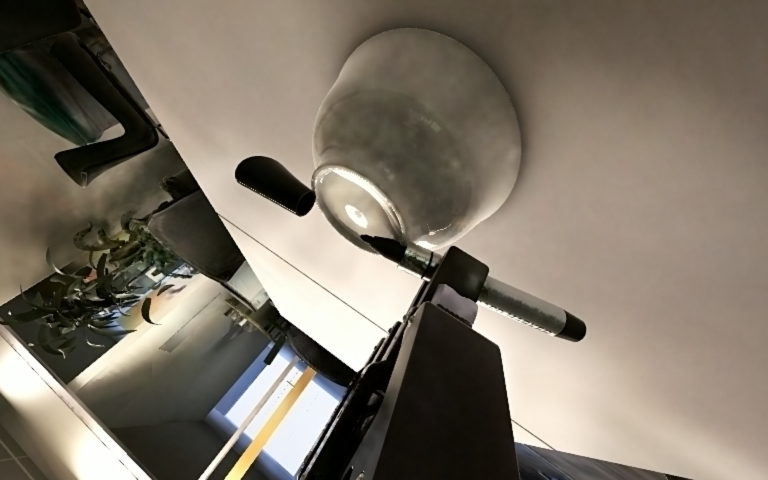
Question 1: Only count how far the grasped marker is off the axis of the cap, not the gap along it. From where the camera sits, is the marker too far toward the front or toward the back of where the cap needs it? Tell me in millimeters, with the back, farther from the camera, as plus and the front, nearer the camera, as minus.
+3.3 mm

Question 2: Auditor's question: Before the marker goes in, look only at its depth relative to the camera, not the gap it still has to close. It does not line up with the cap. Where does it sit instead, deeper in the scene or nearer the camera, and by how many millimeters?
Deeper in the scene, 3.3 mm

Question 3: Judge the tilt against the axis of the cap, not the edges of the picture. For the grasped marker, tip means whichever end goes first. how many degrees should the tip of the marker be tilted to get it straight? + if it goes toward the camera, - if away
-11°

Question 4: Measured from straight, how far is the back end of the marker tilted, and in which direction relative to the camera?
11°, away from the camera

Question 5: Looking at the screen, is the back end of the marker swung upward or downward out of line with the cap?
upward

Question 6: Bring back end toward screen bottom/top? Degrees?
Toward screen bottom, 7°

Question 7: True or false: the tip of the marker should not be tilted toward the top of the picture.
False
